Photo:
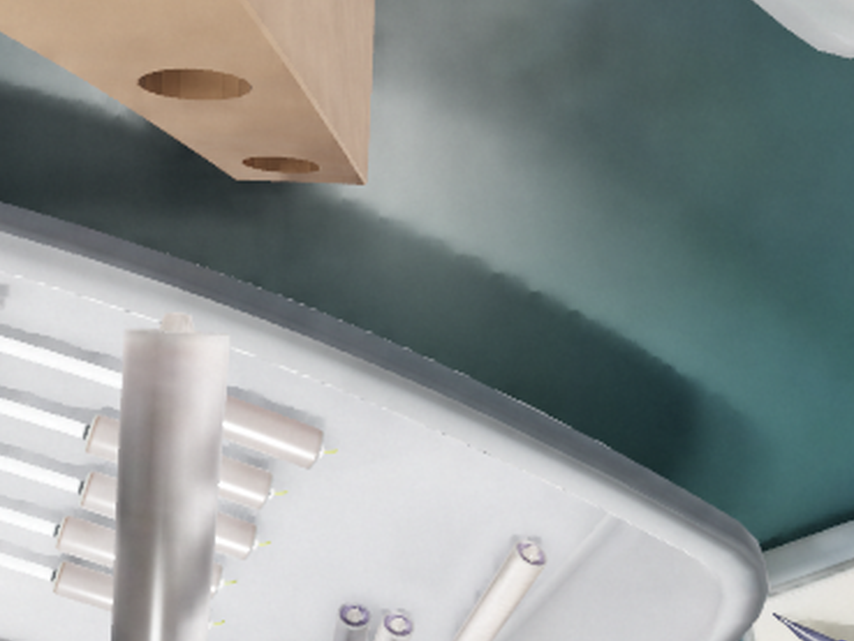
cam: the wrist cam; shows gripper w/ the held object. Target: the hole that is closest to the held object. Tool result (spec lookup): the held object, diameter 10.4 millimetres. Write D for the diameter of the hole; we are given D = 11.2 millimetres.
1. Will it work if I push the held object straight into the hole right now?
Yes. It's lined up and straight, so push it straight in.
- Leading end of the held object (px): (177, 312)
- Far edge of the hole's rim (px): (193, 100)
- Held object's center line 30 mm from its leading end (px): (161, 598)
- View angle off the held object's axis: 89°
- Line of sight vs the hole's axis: 73°
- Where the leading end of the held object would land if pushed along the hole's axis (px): (190, 85)
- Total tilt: 1°
